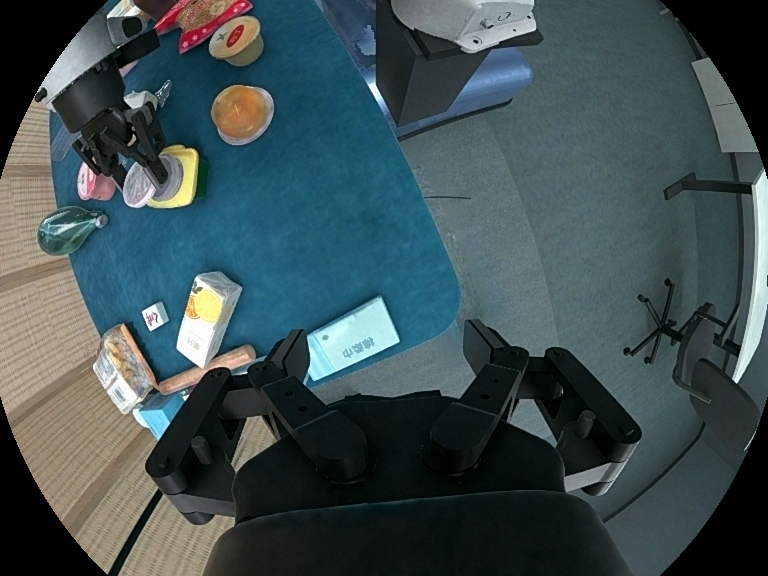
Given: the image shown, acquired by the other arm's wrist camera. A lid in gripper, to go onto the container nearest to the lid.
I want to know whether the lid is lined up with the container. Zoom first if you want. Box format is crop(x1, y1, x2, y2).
crop(110, 140, 210, 240)
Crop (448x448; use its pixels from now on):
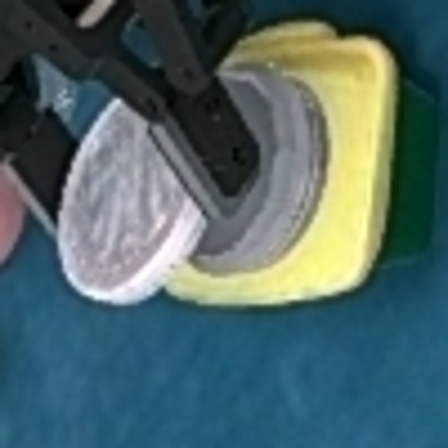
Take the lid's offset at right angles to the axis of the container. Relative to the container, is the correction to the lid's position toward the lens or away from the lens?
Toward the lens
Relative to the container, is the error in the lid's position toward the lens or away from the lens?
Away from the lens
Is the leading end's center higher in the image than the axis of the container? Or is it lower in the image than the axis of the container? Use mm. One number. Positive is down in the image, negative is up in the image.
9.0
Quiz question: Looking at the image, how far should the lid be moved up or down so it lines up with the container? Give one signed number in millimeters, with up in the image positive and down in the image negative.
+9.0 mm
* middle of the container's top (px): (212, 166)
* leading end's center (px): (148, 192)
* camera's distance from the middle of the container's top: 39.2 cm
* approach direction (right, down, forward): [-0.03, -0.25, 0.97]
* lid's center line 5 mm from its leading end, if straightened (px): (136, 192)
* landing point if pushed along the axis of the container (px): (185, 195)
